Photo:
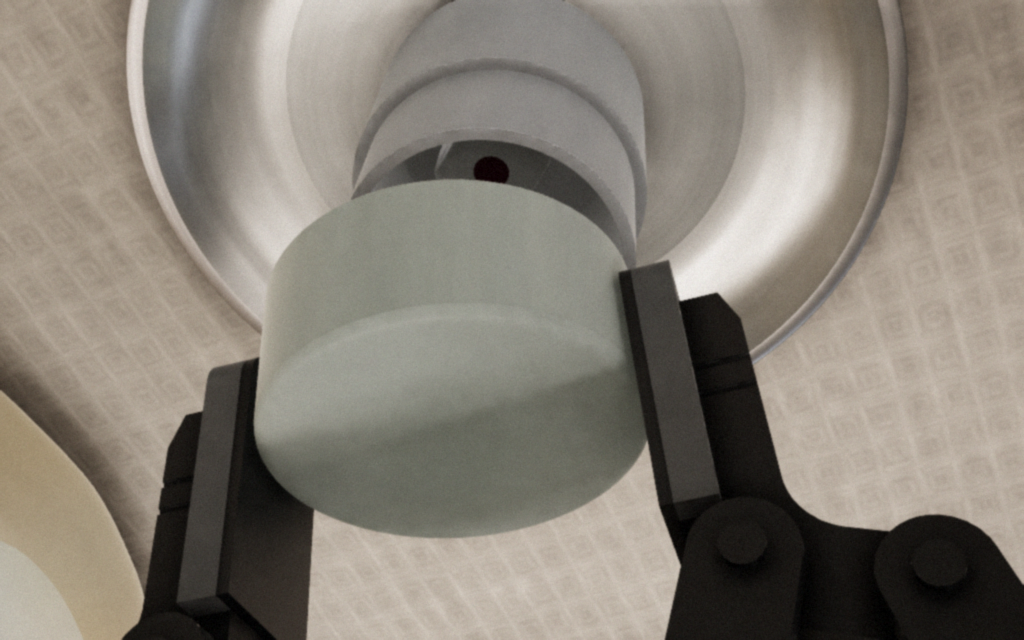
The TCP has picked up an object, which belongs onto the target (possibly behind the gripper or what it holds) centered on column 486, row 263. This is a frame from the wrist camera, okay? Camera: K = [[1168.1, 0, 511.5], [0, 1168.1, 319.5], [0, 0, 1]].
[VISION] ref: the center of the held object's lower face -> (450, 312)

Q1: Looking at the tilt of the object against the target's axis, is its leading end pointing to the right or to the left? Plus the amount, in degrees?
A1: left, 10 degrees

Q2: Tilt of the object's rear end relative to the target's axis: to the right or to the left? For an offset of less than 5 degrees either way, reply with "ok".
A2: right

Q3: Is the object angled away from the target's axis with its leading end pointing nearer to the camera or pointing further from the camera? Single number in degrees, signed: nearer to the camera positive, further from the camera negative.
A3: 13
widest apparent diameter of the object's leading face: 367 px
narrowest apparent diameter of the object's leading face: 238 px
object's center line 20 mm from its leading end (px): (455, 428)
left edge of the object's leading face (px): (265, 302)
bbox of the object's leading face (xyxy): [265, 178, 631, 417]
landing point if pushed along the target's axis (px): (461, 260)
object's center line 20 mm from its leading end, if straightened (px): (432, 400)
